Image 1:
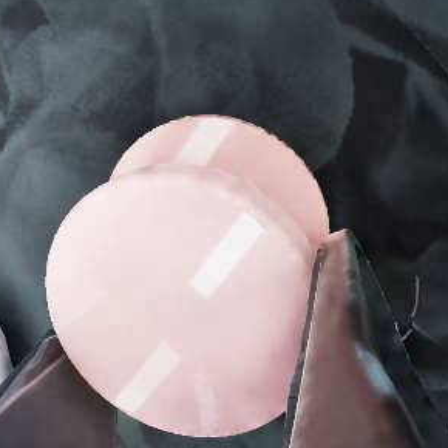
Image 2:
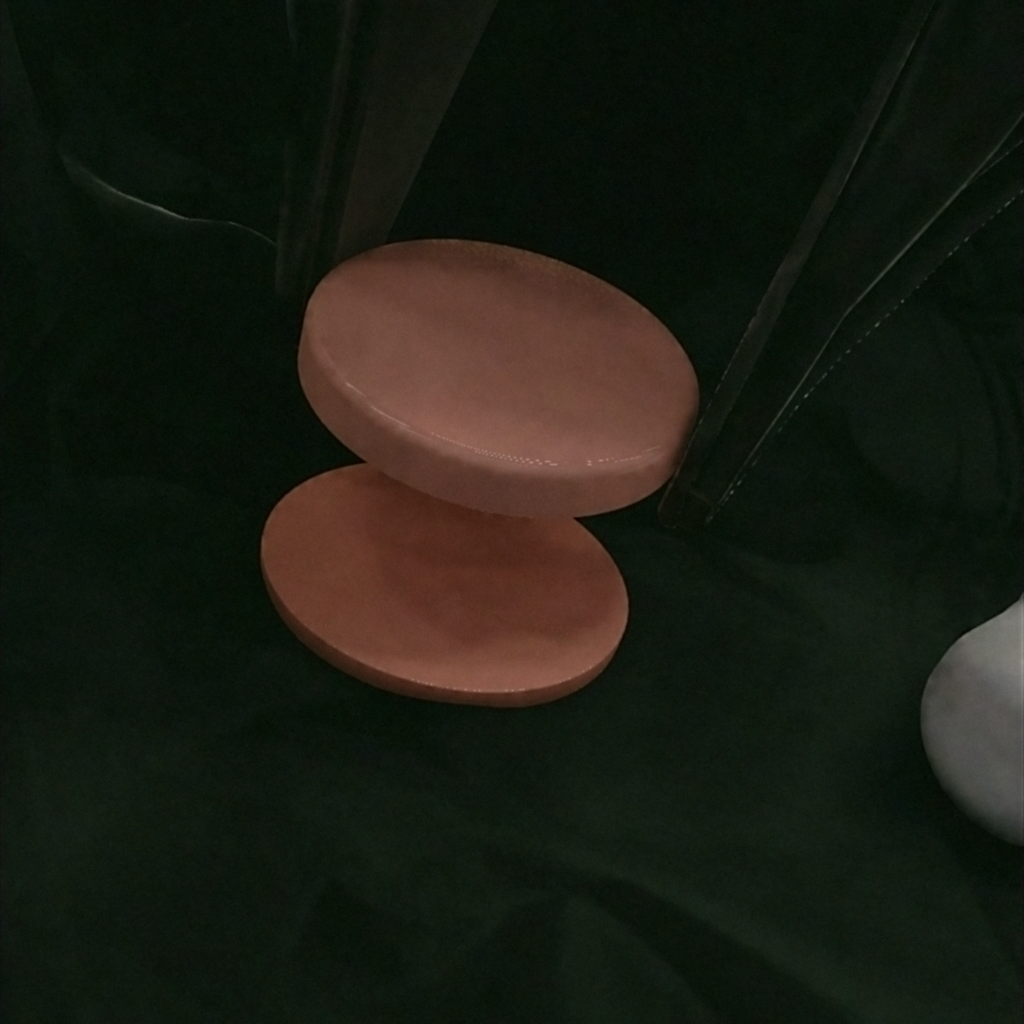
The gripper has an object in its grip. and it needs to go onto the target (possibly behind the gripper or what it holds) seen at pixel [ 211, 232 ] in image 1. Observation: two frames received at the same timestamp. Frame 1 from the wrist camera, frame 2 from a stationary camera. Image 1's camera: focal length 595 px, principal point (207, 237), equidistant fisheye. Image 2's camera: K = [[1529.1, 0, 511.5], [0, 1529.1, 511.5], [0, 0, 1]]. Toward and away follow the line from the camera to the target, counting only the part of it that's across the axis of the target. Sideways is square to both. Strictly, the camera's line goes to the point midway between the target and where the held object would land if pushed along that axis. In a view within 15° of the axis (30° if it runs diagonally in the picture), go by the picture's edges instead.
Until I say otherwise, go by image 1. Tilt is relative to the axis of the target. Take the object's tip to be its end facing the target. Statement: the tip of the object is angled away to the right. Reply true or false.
true
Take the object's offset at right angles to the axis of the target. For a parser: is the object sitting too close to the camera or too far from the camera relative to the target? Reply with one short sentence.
It is too far from the camera.
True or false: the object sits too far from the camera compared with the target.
True
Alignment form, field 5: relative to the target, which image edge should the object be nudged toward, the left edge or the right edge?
Left edge
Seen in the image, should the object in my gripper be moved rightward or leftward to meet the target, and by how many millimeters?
Leftward, 3.1 mm
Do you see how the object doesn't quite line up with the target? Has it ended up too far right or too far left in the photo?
It's ended up too far right.
